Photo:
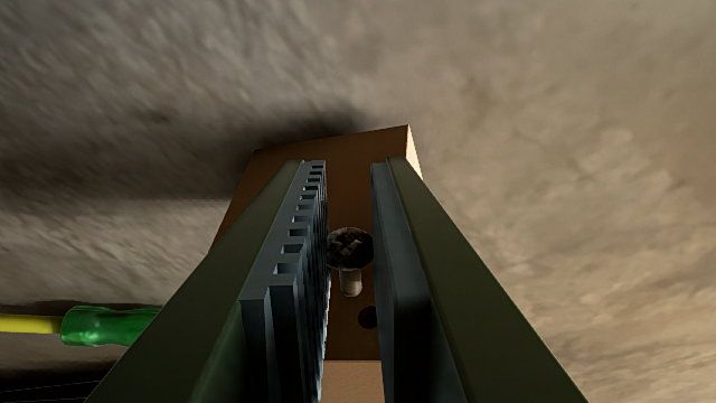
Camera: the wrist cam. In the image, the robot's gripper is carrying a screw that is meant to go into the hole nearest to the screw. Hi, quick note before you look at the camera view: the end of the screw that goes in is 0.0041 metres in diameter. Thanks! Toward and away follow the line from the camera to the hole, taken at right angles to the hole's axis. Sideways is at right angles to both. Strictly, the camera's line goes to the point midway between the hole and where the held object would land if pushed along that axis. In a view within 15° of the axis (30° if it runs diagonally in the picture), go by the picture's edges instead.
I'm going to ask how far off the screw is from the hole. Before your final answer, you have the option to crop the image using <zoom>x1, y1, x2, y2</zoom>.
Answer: <zoom>250, 180, 450, 380</zoom>
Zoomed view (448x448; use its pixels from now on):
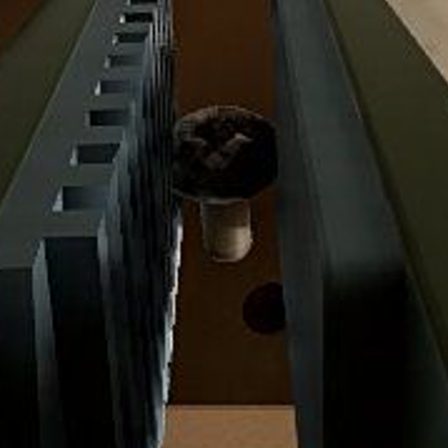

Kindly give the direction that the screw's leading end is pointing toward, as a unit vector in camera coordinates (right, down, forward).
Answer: [0.05, 0.80, 0.60]

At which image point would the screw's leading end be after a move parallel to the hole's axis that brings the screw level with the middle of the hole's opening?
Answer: (273, 329)

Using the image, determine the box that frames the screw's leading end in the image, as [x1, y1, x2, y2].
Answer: [204, 227, 251, 264]

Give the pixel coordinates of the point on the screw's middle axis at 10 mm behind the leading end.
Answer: (221, 162)

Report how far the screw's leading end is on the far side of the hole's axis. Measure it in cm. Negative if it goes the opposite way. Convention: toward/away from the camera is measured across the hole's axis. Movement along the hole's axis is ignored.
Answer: -0.23

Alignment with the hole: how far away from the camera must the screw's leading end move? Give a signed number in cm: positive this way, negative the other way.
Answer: 0.23

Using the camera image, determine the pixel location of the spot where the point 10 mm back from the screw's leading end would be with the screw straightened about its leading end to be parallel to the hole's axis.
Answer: (191, 178)

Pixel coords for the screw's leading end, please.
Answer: (228, 245)

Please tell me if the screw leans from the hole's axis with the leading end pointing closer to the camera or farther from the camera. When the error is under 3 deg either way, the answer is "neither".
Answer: neither

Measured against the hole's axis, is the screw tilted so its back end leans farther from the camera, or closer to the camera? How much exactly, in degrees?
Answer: 2 deg farther

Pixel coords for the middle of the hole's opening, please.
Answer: (268, 308)
